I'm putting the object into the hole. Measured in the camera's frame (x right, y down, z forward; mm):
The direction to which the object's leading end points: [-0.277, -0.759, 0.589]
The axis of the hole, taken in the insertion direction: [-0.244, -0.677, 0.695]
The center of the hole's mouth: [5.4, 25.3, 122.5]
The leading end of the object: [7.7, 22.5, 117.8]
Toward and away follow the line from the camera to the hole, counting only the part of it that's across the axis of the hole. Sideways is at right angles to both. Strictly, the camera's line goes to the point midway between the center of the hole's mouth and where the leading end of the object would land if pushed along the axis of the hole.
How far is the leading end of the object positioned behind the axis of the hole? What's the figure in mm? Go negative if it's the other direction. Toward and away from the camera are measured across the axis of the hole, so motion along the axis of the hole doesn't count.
-4.7
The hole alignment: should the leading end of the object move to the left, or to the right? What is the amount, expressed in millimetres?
Left, 3.0 mm
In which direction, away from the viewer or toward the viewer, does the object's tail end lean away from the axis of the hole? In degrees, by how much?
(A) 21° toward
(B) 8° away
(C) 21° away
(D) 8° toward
B
